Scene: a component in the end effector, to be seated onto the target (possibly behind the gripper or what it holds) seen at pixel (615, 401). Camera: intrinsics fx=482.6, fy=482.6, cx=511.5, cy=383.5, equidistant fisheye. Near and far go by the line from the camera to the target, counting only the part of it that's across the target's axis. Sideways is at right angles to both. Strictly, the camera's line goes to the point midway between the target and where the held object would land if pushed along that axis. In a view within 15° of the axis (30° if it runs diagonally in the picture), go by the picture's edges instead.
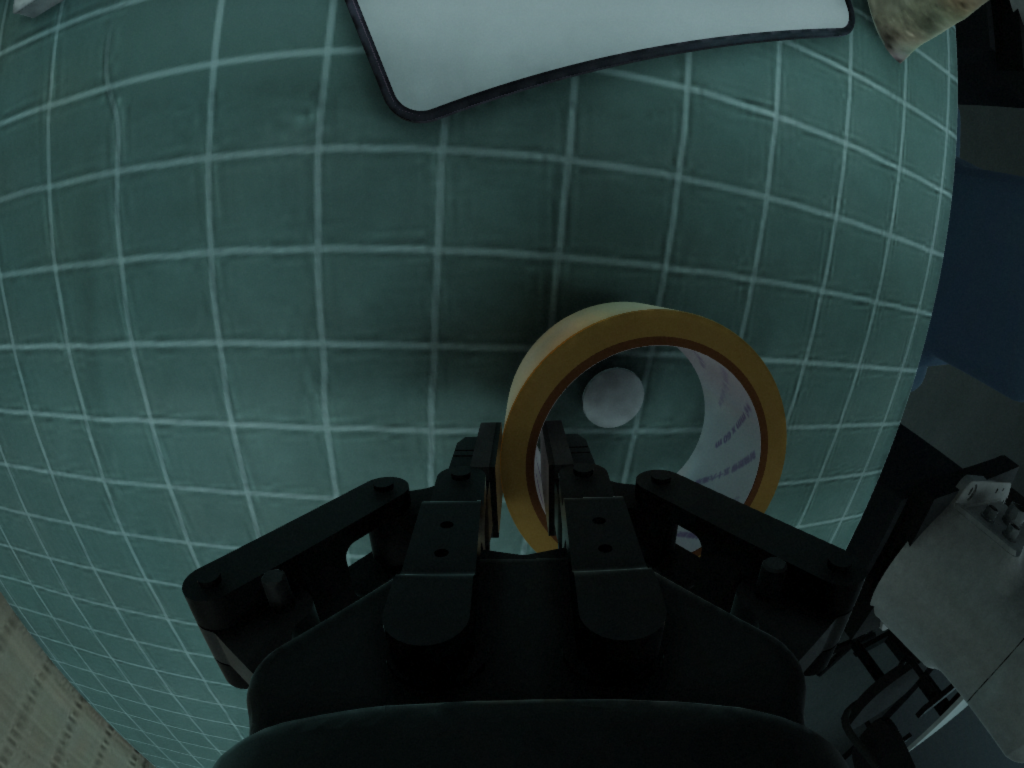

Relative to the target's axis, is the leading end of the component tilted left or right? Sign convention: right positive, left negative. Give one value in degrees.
0

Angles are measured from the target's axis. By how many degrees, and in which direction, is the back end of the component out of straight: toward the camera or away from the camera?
15°, toward the camera

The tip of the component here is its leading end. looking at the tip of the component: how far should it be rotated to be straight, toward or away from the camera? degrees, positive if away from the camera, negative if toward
-15°

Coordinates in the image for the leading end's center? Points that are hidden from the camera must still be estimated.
x=621, y=417

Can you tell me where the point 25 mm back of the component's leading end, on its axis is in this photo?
x=634, y=435

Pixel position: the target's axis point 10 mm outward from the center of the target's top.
x=623, y=411

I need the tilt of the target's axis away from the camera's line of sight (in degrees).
33

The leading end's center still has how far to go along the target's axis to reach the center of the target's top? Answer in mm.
12.7 mm

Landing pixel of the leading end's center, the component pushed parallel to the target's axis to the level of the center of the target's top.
x=611, y=403

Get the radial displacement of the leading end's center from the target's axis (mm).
2.2

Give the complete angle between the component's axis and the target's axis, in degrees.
15
